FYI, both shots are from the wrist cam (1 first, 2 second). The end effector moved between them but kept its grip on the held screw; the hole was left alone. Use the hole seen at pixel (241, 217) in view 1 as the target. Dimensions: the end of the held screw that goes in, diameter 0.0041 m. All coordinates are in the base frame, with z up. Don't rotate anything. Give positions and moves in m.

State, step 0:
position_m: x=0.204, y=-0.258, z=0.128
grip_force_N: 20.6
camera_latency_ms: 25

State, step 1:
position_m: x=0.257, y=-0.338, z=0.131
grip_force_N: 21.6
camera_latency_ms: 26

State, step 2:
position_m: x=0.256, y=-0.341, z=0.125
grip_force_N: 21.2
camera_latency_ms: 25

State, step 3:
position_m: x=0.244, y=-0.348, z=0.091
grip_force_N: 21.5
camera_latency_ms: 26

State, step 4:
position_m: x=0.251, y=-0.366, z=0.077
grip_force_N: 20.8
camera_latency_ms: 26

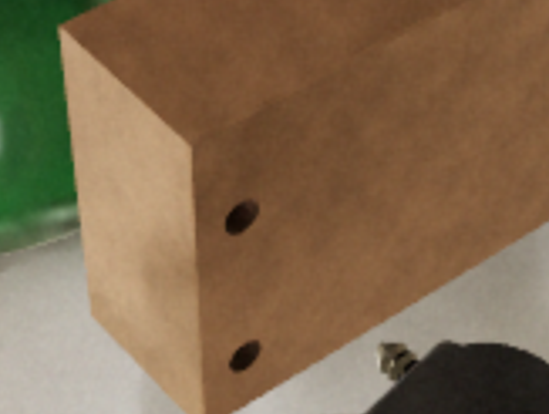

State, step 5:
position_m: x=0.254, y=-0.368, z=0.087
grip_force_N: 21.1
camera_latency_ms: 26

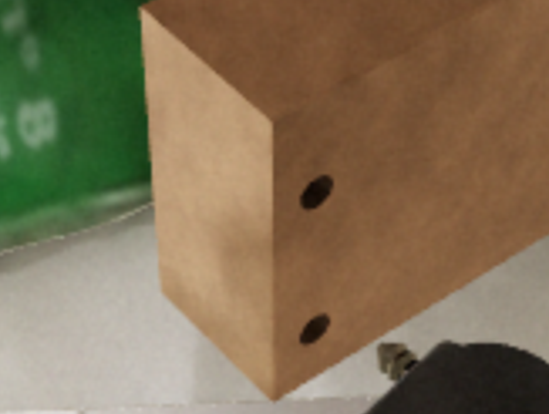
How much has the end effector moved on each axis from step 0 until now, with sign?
x=0.050, y=-0.110, z=-0.041
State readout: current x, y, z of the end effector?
x=0.254, y=-0.368, z=0.087
